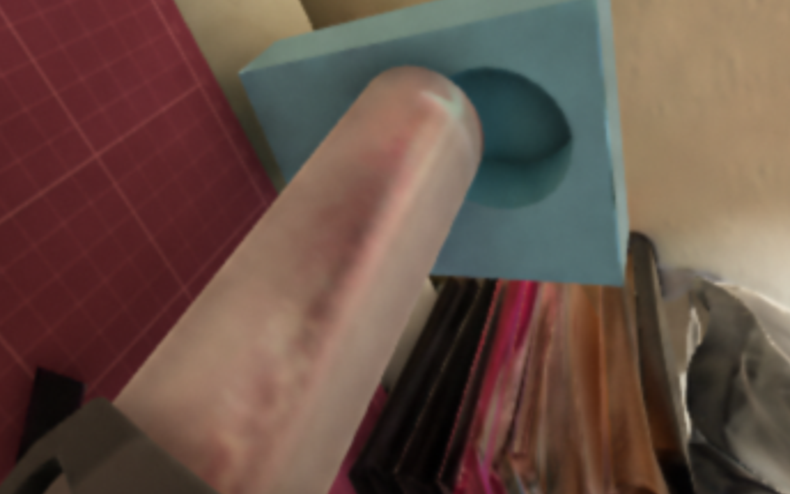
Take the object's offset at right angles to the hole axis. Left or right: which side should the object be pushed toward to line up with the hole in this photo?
right
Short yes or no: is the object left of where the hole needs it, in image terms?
Yes
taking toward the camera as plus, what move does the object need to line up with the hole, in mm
+5.2 mm
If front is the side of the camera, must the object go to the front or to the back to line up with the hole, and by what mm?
To the front, 5.2 mm.
